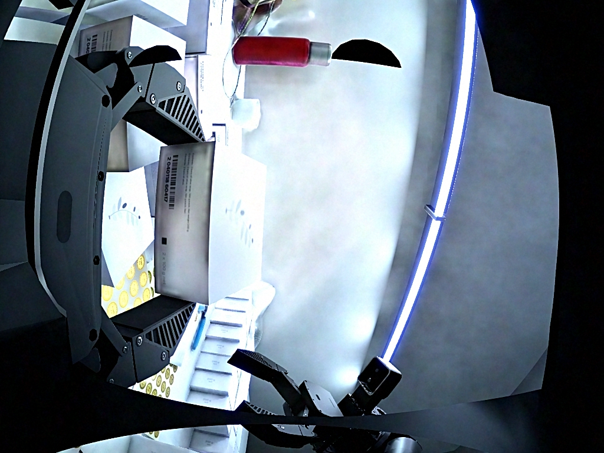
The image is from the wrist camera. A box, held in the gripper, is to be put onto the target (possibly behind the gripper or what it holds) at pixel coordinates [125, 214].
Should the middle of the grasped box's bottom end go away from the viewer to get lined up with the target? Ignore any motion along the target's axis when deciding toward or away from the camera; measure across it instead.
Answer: Yes
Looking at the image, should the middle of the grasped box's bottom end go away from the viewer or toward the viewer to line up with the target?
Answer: Away
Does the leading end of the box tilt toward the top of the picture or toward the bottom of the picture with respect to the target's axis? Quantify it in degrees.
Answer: 1° down
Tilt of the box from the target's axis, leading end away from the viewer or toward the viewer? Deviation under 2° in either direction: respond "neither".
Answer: Away
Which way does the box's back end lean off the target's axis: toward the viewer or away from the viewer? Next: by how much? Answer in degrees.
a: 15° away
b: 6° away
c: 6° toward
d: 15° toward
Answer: d
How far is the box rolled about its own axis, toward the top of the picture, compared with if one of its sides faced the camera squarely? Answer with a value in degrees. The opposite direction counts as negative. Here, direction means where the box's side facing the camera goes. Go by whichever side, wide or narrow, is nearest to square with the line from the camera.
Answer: -2
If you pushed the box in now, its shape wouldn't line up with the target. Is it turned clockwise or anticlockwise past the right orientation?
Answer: It's turned clockwise past it.
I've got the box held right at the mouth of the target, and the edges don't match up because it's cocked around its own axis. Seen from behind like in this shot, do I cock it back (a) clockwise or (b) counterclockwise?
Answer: b
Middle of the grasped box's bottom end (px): (190, 220)
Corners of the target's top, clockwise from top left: (84, 176), (142, 147), (154, 238), (114, 288)
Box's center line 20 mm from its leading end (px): (211, 221)
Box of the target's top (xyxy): [84, 147, 154, 288]
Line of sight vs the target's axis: 56°
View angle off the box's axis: 54°
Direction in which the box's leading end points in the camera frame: [-0.97, -0.06, 0.24]
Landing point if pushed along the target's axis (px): (121, 214)
